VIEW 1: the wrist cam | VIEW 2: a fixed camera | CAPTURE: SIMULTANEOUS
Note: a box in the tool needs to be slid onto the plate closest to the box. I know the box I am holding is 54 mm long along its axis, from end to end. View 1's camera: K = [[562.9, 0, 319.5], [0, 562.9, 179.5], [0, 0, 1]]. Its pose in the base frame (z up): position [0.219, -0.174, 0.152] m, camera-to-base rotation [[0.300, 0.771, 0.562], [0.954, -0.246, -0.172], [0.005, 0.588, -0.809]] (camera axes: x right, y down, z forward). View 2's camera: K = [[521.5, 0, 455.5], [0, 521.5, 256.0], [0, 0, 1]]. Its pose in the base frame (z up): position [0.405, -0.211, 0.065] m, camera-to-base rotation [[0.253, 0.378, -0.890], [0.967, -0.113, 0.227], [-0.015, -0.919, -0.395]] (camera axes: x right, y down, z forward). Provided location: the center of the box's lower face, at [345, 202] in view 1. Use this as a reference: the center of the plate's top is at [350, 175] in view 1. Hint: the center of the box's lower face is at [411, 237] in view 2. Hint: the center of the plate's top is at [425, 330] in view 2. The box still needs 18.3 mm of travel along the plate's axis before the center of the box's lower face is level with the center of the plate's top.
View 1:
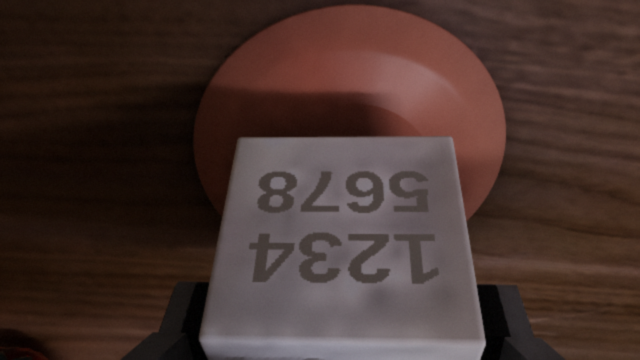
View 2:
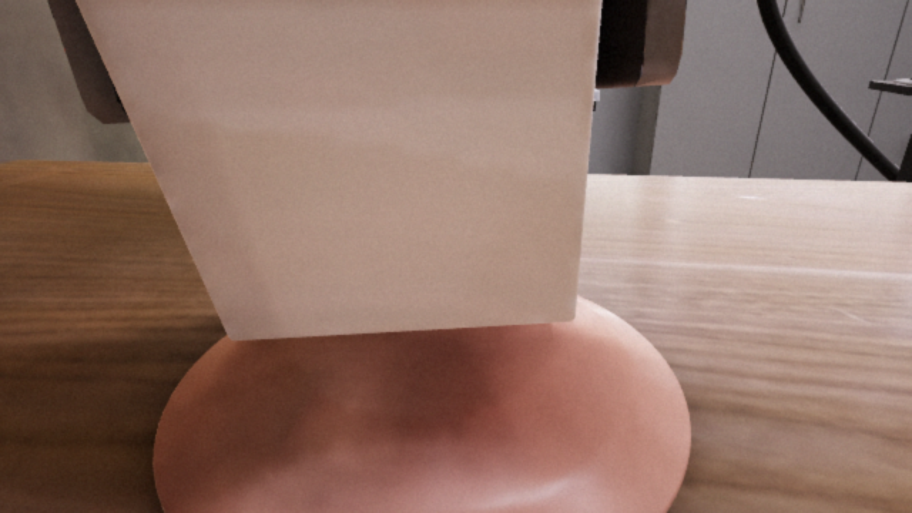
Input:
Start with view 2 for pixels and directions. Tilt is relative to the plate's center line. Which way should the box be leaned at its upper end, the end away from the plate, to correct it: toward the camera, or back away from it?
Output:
Back away from it

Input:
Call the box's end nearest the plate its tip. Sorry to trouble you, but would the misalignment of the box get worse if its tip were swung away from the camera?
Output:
Yes

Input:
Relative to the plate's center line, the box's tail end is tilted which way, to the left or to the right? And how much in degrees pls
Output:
4.3° left

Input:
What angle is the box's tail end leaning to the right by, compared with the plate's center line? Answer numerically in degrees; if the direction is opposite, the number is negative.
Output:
-4.3

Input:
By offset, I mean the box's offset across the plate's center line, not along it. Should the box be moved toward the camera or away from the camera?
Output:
toward the camera

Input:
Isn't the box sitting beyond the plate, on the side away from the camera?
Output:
Yes

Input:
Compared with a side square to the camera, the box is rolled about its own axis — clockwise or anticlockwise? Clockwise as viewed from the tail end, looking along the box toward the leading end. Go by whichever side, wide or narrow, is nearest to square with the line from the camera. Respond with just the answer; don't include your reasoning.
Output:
Clockwise
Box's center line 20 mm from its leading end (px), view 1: [344, 264]
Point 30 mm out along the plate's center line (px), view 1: [356, 241]
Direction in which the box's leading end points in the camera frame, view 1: [0.04, -0.75, 0.66]
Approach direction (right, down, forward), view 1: [-0.01, -0.59, 0.81]
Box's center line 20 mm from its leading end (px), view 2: [396, 138]
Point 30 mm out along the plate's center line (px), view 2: [419, 182]
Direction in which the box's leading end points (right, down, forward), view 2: [0.07, 0.81, 0.58]
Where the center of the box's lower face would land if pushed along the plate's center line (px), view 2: [415, 320]
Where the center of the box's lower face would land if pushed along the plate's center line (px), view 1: [342, 165]
